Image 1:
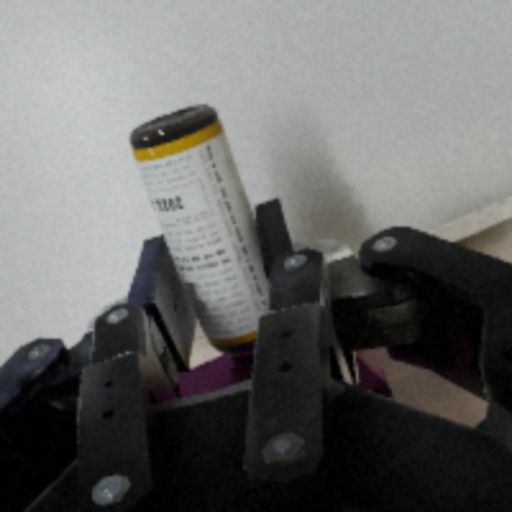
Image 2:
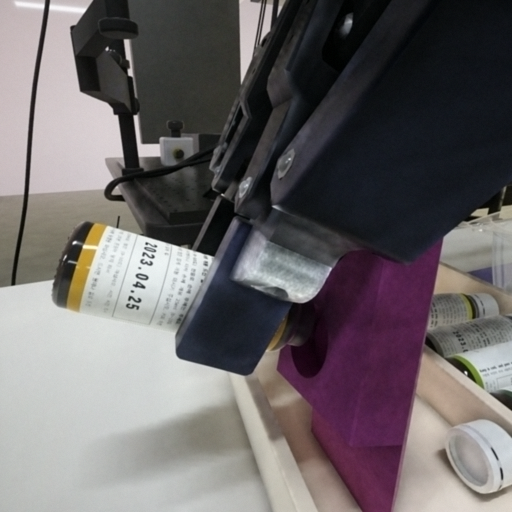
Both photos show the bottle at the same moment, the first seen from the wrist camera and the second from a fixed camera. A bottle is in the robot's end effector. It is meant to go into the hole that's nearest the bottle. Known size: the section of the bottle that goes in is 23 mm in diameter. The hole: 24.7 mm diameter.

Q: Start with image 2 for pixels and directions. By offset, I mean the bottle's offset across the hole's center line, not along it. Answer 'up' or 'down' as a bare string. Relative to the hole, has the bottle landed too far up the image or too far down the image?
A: up
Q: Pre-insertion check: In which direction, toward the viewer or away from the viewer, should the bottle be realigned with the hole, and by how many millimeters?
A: Away from the viewer, 4.7 mm
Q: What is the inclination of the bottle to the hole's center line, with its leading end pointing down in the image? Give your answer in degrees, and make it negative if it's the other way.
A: 8
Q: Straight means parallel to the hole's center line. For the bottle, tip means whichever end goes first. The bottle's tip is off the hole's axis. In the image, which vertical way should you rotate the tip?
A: Up
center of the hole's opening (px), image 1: (270, 357)
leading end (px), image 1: (258, 353)
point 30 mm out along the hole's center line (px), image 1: (230, 266)
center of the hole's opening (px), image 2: (307, 339)
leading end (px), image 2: (301, 321)
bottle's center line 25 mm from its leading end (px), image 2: (229, 302)
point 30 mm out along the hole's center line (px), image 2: (221, 332)
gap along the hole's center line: 0.0053 m
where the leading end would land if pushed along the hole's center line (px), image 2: (315, 322)
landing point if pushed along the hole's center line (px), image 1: (265, 369)
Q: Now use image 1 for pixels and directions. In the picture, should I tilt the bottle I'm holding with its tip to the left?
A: No
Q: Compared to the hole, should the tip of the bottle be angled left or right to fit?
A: Right.
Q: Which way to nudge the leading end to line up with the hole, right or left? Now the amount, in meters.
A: 0.0026 m right
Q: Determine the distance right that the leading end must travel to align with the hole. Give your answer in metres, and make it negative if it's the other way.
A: 0.0026
